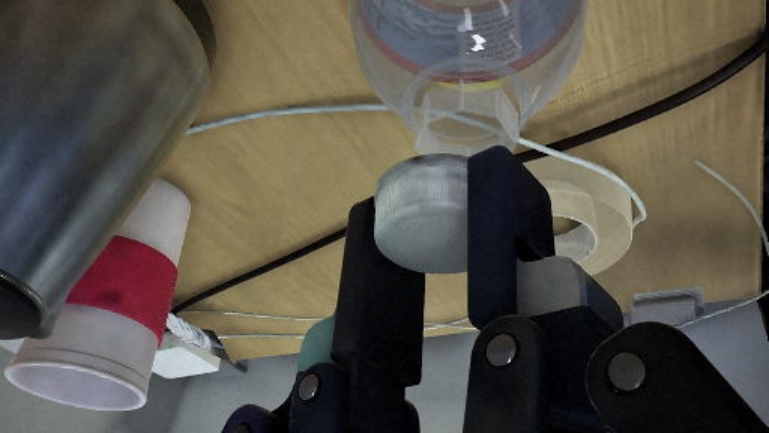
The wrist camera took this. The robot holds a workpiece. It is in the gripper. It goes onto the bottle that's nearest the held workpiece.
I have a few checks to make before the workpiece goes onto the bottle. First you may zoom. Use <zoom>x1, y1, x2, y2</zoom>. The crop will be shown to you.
<zoom>330, 10, 580, 260</zoom>
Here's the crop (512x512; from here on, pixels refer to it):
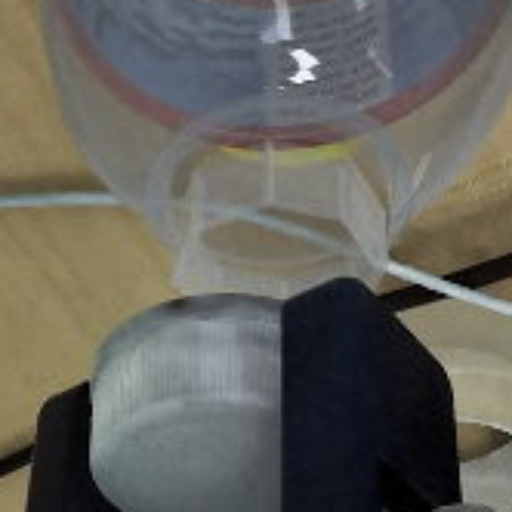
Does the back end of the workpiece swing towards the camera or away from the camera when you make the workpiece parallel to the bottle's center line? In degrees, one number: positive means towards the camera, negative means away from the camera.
0.9
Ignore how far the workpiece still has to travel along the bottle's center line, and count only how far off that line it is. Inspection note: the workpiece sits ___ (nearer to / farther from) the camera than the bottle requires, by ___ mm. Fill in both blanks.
Farther from, 3.1 mm
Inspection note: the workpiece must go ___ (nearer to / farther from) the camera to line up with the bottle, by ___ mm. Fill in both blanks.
Nearer to, 3.1 mm
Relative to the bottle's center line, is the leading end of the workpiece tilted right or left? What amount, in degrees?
left, 0.7 degrees
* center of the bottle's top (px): [277, 274]
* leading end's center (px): [227, 380]
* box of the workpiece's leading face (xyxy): [91, 291, 365, 454]
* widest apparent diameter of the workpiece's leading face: 274 px
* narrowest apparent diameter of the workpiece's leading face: 162 px
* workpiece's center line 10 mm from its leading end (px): [225, 459]
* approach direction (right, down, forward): [0.08, -0.81, 0.58]
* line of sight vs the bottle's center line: 47.6 degrees
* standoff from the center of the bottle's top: 12.5 mm
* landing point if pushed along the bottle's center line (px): [230, 292]
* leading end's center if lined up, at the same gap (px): [276, 363]
